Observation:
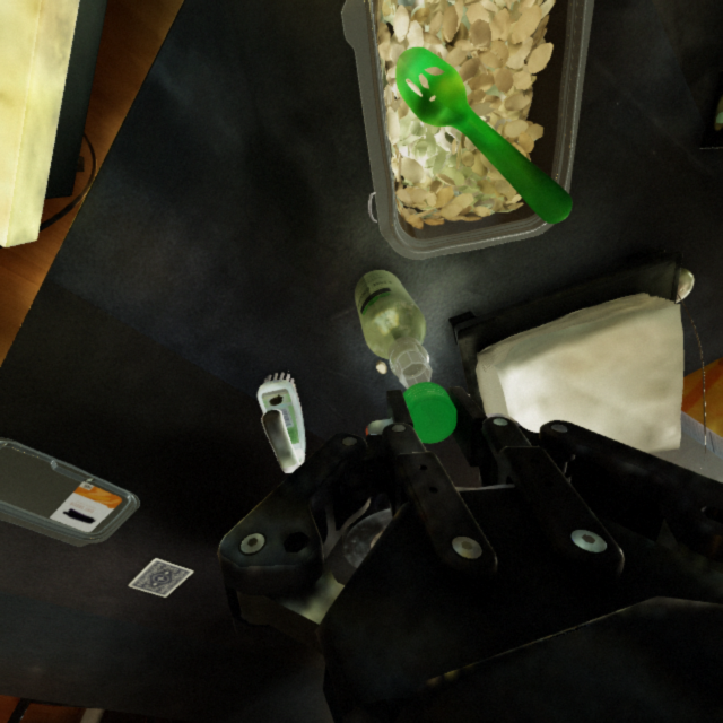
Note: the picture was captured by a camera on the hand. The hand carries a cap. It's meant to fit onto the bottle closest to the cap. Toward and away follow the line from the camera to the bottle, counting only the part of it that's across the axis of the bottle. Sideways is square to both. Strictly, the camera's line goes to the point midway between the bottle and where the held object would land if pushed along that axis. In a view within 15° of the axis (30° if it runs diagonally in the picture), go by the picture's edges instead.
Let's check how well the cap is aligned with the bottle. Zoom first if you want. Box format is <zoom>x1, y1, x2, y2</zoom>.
<zoom>360, 350, 480, 470</zoom>
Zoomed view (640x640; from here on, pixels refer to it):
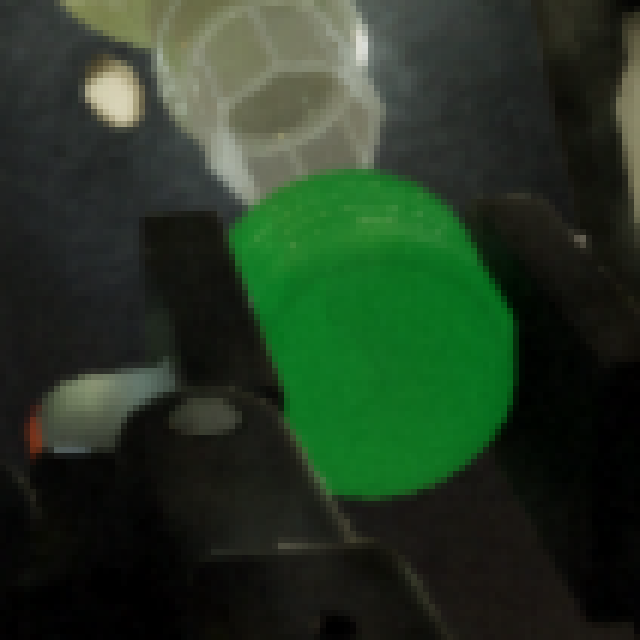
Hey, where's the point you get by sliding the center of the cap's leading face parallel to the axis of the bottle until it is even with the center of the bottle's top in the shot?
x=264, y=116
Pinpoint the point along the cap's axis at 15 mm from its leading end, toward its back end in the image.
x=371, y=361
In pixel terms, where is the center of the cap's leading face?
x=339, y=287
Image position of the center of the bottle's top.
x=296, y=137
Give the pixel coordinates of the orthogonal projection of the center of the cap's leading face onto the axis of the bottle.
x=375, y=310
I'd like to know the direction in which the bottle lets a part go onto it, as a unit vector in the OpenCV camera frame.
[-0.10, -0.48, 0.87]
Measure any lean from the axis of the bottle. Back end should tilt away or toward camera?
away
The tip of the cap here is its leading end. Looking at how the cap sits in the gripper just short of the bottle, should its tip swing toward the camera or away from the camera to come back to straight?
Its tip should swing 12.3° toward the camera.
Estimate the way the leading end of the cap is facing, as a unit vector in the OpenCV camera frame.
[-0.01, -0.31, 0.95]
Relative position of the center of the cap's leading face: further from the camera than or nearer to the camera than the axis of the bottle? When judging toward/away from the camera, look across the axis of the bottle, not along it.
Nearer
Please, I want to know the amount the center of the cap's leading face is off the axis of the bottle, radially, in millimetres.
4.8 mm
